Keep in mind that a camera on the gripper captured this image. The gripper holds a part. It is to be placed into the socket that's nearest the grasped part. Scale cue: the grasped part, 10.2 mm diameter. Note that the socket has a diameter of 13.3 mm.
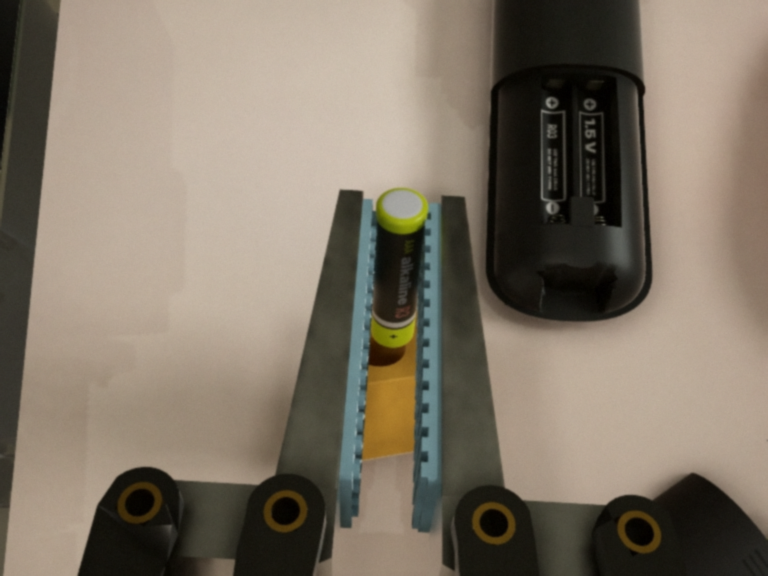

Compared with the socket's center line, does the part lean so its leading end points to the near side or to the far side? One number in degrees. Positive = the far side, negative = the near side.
11

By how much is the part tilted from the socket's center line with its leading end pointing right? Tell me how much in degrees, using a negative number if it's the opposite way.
0

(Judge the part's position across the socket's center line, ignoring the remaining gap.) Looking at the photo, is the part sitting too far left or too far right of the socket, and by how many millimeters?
Too far right, 3.0 mm

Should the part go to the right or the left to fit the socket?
It should go to the left.

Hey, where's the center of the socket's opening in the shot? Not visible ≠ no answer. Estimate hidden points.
[378, 346]

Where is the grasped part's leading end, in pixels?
[392, 333]

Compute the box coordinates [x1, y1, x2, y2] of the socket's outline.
[351, 327, 405, 366]

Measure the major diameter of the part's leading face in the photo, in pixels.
42 px

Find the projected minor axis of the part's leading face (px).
34 px

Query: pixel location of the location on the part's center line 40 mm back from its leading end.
[401, 219]

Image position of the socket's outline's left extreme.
[351, 344]

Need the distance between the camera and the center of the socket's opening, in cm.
18.8 cm

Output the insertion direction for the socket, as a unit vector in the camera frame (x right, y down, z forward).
[-0.05, 0.76, 0.65]

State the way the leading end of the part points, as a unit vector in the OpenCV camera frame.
[-0.04, 0.62, 0.78]

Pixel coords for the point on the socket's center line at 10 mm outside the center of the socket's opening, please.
[380, 316]

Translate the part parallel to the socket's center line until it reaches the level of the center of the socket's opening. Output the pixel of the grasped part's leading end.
[391, 347]
